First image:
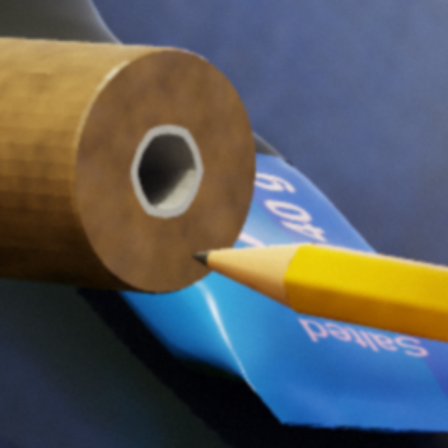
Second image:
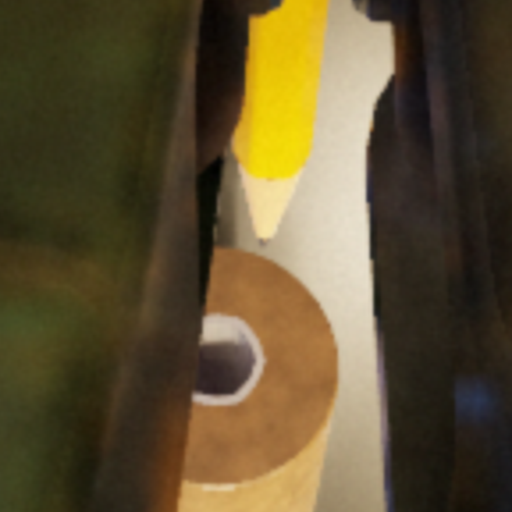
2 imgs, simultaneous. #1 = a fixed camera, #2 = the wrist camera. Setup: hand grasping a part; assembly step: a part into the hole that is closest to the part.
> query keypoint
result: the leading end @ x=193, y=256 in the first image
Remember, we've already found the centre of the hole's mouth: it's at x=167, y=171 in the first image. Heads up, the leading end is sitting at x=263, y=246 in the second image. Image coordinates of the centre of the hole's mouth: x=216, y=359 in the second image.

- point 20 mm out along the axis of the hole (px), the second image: x=221, y=265
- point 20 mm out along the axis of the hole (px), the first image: x=303, y=182
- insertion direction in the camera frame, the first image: [-0.76, -0.05, 0.65]
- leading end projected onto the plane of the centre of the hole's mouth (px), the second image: x=259, y=287
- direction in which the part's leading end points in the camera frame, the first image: [-0.76, -0.11, 0.64]

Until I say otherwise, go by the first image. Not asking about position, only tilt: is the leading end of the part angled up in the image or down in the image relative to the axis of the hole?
up

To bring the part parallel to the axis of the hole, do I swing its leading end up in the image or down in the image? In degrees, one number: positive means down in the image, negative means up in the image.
4

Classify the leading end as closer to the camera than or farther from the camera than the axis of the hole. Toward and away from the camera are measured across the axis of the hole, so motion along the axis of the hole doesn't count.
closer

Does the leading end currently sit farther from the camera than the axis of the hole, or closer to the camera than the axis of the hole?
closer
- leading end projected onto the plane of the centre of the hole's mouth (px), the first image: x=134, y=250
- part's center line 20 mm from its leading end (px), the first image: x=332, y=282
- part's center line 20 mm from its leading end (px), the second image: x=273, y=129
